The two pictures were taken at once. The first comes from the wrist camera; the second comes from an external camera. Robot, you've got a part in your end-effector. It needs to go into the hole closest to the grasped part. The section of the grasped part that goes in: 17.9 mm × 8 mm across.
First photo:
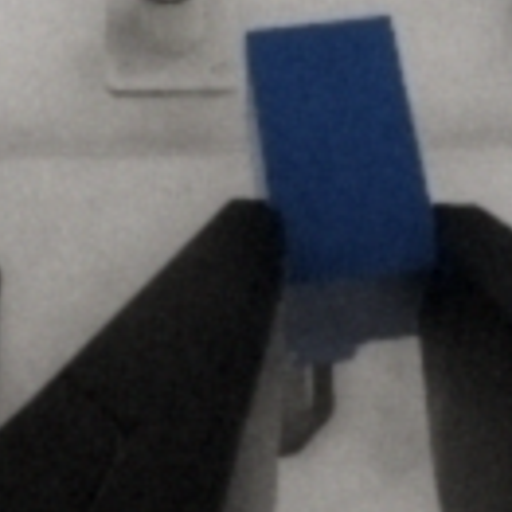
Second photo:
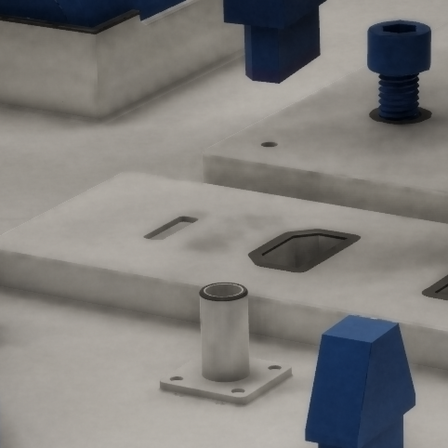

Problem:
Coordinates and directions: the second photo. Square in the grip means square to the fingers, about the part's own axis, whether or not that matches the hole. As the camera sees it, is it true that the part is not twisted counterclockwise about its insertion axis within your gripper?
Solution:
No
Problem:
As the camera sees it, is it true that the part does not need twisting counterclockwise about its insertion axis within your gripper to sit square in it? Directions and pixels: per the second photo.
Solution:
Yes
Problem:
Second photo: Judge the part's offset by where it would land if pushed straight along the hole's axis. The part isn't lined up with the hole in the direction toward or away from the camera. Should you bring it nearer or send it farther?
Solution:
Nearer
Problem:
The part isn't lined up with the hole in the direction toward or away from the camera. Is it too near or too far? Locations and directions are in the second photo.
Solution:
Too far
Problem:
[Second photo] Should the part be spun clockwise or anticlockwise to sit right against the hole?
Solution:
clockwise
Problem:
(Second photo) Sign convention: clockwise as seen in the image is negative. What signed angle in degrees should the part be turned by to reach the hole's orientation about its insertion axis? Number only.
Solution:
-4
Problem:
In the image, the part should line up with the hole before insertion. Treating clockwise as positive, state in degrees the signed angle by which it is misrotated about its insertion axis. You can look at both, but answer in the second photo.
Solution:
-4°
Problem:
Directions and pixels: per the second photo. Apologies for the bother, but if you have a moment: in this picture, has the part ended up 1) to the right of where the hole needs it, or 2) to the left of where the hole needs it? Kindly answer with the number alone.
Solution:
2
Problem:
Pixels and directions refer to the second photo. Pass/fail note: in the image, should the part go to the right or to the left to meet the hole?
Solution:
To the right
